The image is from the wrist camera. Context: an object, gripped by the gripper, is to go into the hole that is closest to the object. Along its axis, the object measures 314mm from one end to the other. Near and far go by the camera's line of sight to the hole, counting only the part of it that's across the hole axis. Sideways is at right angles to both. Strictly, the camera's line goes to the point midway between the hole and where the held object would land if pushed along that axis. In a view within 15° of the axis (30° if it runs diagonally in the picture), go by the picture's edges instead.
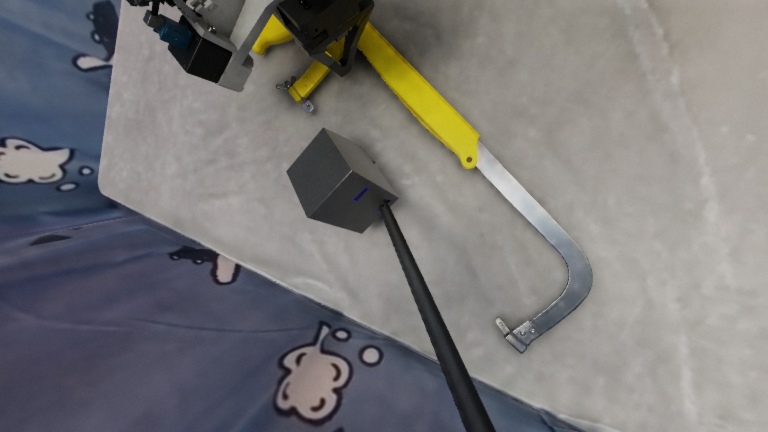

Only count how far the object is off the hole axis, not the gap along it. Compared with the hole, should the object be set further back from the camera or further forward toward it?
Further back

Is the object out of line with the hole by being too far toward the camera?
Yes

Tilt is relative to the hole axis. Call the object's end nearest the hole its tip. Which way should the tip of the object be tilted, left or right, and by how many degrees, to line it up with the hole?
Left, 5 degrees

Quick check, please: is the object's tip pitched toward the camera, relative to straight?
No

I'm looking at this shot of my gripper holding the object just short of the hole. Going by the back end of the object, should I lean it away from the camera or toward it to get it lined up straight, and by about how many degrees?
Away from the camera, 27°

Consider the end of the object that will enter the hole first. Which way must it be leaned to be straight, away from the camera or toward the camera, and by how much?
Toward the camera, 27°
